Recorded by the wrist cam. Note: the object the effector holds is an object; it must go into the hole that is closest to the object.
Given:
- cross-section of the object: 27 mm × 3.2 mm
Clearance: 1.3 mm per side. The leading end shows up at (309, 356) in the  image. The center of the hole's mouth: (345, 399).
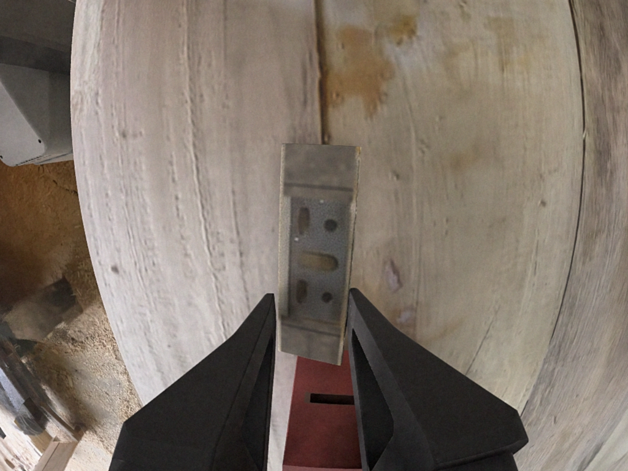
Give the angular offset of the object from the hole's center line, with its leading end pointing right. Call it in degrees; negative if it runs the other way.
1.6

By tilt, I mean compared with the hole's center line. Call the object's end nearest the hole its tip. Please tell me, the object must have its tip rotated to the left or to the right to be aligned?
To the left.

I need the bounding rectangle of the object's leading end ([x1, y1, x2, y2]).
[277, 347, 342, 366]

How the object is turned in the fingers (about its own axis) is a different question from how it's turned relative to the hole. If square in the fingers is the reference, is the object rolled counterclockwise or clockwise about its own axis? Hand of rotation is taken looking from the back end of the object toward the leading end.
Clockwise

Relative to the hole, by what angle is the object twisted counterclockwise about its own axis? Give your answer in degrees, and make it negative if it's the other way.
-16.3

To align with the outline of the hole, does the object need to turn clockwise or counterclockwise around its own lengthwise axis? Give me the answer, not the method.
Counterclockwise

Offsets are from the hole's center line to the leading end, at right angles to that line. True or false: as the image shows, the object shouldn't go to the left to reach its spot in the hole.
True

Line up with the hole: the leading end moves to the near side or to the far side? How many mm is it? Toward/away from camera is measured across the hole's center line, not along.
Near side, 7 mm

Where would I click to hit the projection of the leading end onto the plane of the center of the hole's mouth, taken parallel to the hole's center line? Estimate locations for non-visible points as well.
(307, 383)

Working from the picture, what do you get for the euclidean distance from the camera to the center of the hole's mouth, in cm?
13.6 cm

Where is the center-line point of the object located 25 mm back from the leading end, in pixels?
(312, 303)

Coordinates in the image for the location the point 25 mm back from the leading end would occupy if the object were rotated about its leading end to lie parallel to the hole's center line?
(314, 303)

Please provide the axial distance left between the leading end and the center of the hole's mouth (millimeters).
16 mm

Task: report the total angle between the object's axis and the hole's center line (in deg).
1.8 degrees
